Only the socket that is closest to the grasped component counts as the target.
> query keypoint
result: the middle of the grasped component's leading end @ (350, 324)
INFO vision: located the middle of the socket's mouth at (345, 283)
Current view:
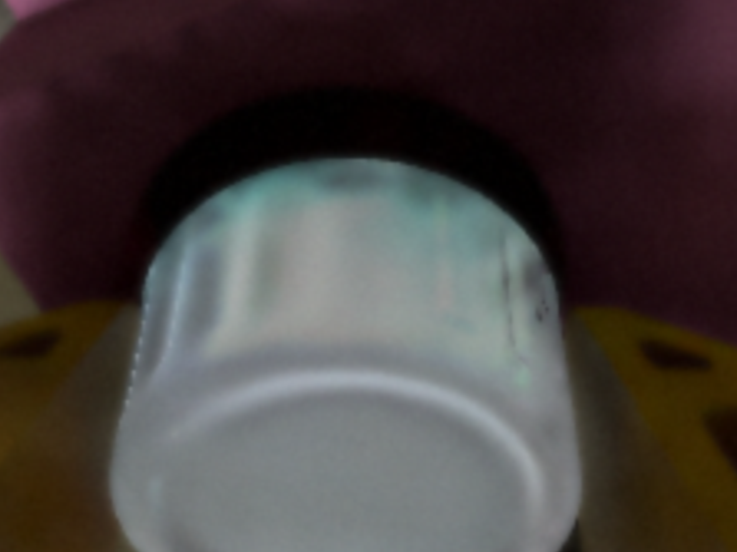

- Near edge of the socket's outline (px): (351, 86)
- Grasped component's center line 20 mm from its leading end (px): (346, 484)
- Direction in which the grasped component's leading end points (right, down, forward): [0.01, -0.48, 0.88]
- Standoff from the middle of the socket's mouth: 3.0 mm
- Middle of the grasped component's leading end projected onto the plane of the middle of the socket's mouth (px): (350, 306)
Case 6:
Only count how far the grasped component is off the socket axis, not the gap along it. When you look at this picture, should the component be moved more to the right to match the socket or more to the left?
left
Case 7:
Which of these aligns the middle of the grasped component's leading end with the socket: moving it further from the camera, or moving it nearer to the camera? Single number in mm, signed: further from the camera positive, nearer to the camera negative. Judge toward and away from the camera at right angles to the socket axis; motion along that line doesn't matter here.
-3.3
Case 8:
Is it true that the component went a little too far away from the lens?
Yes
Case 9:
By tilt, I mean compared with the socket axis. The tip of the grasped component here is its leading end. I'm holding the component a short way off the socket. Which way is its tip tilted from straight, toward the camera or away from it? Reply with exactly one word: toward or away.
toward
